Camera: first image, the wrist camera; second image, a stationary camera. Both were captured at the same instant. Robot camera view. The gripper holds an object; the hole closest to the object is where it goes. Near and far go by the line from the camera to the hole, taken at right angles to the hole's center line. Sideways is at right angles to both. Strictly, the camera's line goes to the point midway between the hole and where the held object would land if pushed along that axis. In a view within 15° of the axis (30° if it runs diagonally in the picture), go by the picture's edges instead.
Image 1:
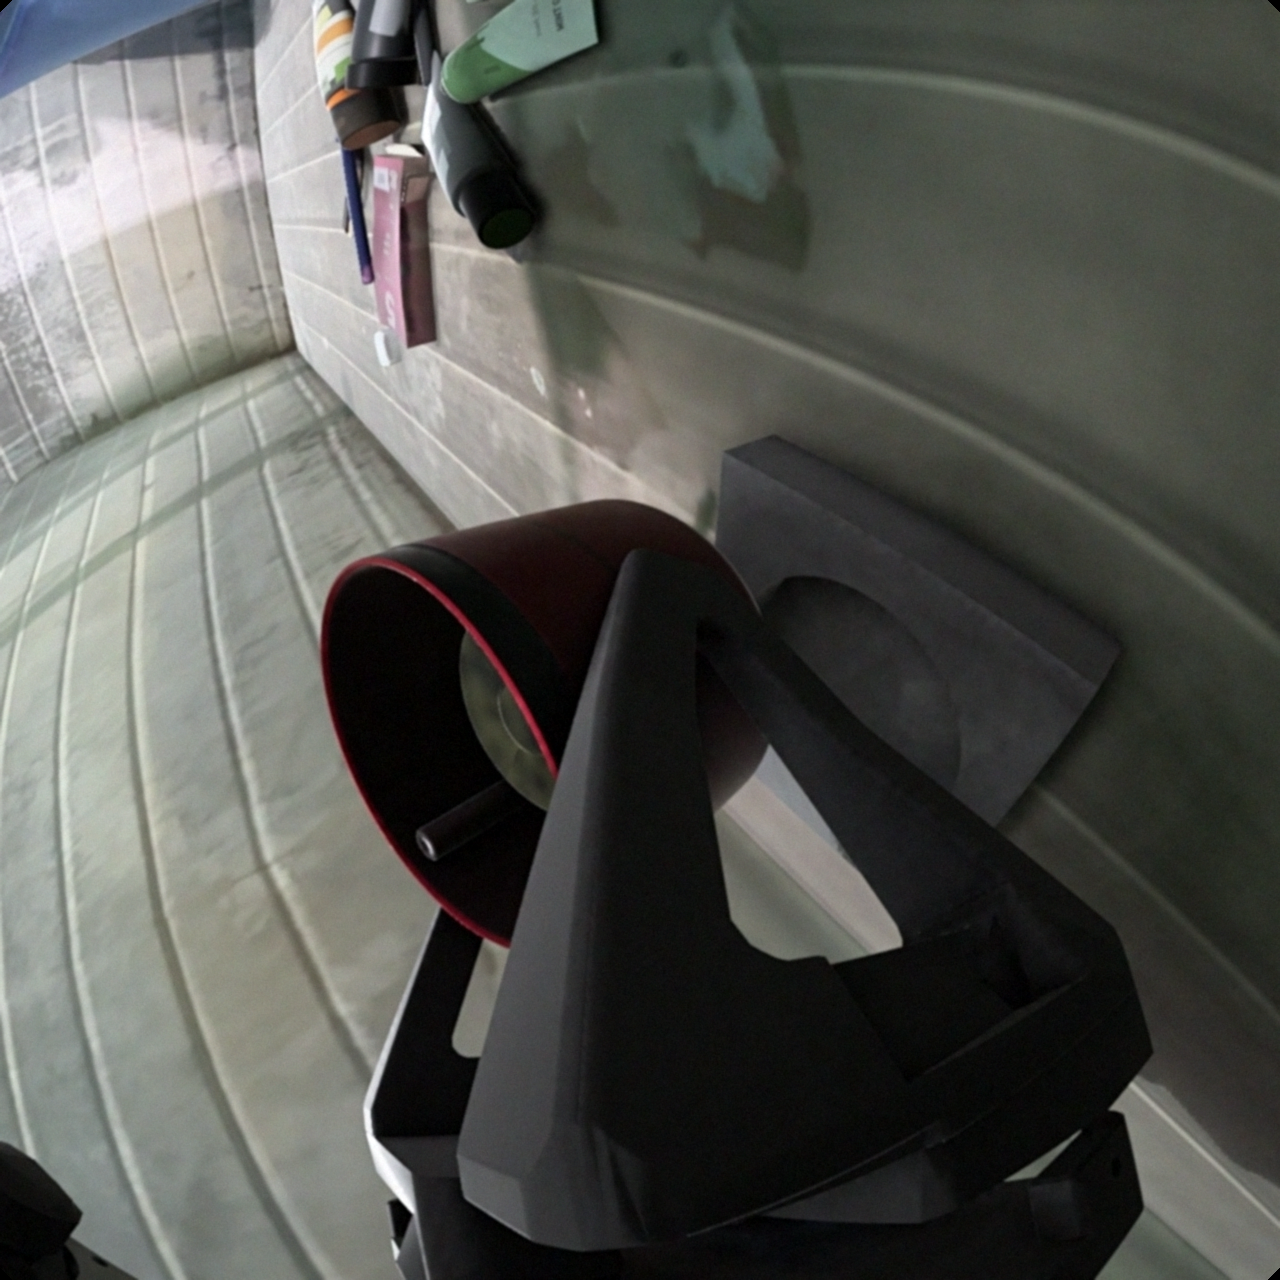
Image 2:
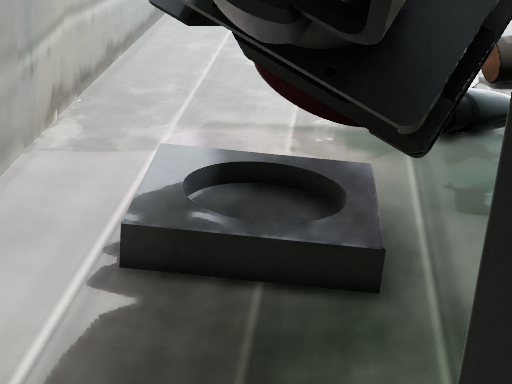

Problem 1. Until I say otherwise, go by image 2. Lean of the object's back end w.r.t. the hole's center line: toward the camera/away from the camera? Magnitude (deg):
toward, 12.8 deg

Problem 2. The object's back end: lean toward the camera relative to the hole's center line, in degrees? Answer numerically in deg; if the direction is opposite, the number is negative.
12.8
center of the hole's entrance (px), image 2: (265, 189)
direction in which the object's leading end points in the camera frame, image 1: [0.61, -0.30, 0.74]
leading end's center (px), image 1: (631, 662)
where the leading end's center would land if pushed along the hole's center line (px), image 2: (314, 172)
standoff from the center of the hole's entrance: 41 mm
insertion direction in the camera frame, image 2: [-0.08, 0.93, 0.36]
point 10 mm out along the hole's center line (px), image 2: (267, 166)
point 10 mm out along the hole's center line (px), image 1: (810, 730)
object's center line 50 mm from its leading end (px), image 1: (424, 771)

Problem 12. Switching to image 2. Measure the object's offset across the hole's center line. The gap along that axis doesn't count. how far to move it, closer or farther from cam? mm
closer, 27 mm

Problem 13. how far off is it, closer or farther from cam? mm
farther, 27 mm
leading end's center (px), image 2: (324, 81)
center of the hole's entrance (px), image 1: (837, 709)
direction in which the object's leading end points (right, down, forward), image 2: [-0.35, 0.76, 0.55]
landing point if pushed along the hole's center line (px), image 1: (770, 585)
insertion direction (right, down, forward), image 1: [0.79, -0.42, 0.44]

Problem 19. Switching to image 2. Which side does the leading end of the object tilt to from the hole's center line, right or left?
left

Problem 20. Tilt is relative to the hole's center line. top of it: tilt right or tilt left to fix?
left
